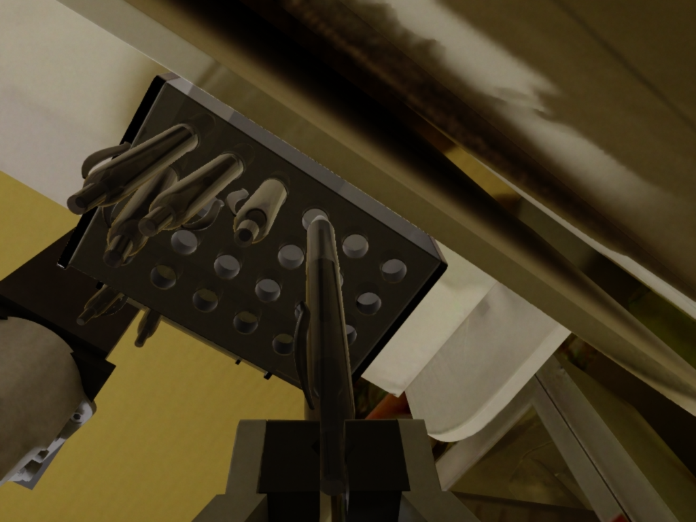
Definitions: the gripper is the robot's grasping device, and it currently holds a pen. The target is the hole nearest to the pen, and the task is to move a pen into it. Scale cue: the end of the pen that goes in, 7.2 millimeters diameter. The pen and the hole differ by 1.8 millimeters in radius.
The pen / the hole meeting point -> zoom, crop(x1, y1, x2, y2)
crop(280, 160, 380, 260)
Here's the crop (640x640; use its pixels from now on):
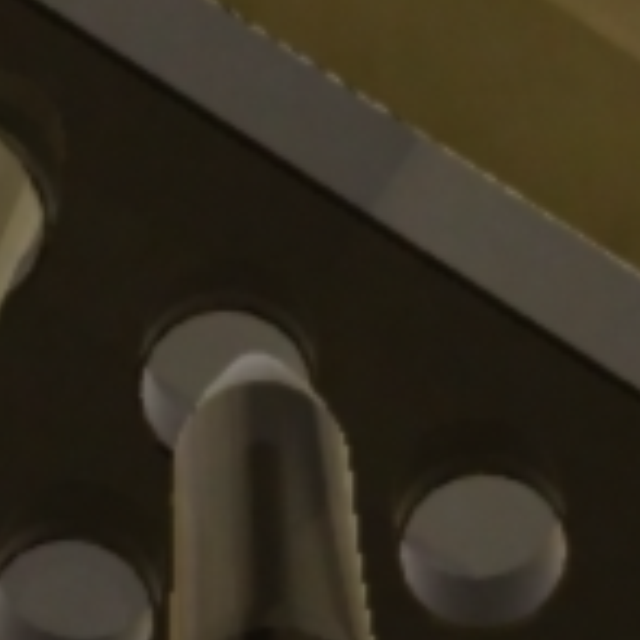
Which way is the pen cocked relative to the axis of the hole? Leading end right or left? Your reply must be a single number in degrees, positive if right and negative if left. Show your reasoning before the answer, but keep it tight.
Leading end at (256, 375)
30 mm back along its center line: (265, 543)
If it were straight, that would be at (254, 531)
The difference has a component of 11.1 px right
At about 17.7 px/mm, that's 11.1 / 17.7 = 0.6 mm
Its back end leans asin(0.6 / 30) = 1° that way, so its leading end points left
Answer: -1
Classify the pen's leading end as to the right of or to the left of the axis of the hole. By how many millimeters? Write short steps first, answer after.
Leading end at (256, 375), hole at (225, 392)
Gap along the axis ≈ 2.0 mm
Pushed straight in, it lands at (257, 366)
Its miss has a component of 30.4 px right
Scale that way ≈ 15.35 px/mm
Offset = 30.4 / 15.35 = 2.0 mm
Answer: 2.0 mm right
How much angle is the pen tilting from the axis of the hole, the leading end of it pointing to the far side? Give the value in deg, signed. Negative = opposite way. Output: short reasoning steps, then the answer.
If it were straight, the pen would be seen about 17° from end-on
It's seen about 19° from end-on
Its back end leans 19 - 17 = 2° to the far side, so its leading end points to the near side
Answer: -2
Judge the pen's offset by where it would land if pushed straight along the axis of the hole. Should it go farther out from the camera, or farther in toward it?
Farther out from the camera, 1.8 mm.
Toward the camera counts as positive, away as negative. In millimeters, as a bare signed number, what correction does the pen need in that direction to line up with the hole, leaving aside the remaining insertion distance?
-1.8
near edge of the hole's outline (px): (228, 311)
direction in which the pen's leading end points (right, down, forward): [-0.06, -0.39, 0.92]
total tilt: 2°
